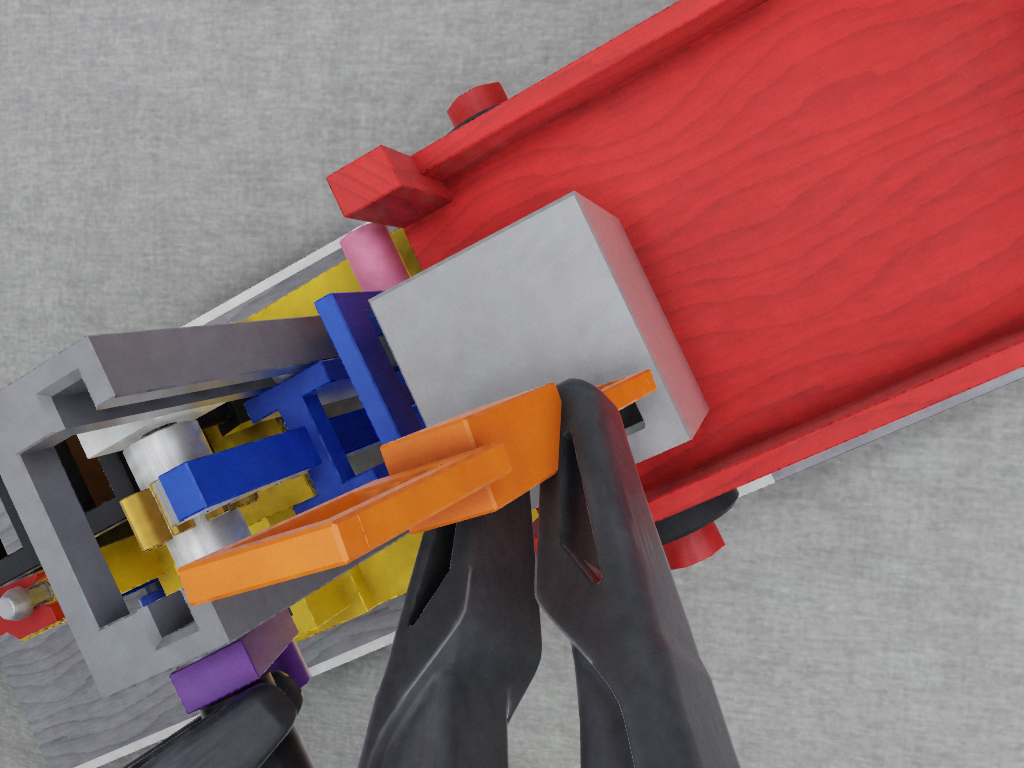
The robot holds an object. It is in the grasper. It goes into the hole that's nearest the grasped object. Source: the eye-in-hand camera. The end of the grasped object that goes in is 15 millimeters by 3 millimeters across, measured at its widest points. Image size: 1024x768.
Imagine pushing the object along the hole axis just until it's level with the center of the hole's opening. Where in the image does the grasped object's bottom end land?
(614, 389)

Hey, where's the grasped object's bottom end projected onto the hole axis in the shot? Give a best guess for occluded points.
(574, 443)

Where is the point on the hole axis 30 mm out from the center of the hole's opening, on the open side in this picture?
(541, 466)

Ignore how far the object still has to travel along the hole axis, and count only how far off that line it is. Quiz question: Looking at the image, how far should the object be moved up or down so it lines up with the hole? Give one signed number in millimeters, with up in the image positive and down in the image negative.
-6.8 mm

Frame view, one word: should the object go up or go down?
down

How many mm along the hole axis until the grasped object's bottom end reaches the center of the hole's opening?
Unclear from nearly end-on: roughly 6 to 22 mm. A side view would settle it.

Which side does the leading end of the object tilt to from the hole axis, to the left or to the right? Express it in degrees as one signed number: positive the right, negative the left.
+10

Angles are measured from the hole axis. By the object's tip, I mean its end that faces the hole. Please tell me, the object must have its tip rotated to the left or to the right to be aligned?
To the left.

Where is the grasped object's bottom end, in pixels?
(604, 394)

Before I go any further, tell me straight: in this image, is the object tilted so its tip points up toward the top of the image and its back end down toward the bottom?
Yes

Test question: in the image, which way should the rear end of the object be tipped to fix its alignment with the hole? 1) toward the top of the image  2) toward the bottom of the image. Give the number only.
1

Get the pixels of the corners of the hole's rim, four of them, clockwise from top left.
(528, 442), (631, 395), (647, 427), (542, 474)

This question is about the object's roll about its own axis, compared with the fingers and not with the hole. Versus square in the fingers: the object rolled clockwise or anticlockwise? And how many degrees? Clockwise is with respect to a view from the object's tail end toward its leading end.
Clockwise, 1 degree

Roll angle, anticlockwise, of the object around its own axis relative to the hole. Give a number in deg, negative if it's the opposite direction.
-6

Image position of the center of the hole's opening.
(586, 435)

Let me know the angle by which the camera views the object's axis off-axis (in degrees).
21 degrees

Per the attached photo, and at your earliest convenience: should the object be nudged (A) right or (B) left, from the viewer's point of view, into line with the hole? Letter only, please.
B

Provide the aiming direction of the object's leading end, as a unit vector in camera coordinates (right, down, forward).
[0.41, -0.15, 0.90]

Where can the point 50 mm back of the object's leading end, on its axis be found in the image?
(422, 485)

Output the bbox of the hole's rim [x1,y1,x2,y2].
[528, 395, 647, 474]
